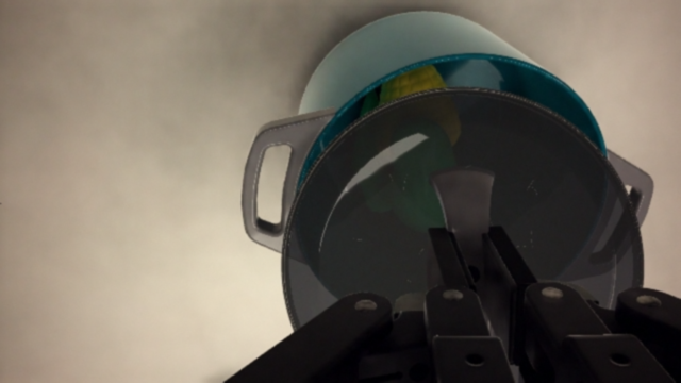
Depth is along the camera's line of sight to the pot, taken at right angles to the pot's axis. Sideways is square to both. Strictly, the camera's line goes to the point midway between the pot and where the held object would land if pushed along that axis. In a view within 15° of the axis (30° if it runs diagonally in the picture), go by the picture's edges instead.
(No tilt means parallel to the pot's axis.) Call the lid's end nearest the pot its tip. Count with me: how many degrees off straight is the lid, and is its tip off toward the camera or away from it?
30 degrees, away from the camera.
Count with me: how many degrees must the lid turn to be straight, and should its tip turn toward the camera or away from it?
30 degrees, toward the camera.
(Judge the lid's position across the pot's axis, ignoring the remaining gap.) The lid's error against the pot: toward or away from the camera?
Away
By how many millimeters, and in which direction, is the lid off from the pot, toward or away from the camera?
1.1 mm away from the camera
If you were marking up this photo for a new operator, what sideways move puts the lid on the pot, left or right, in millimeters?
Right, 5.9 mm
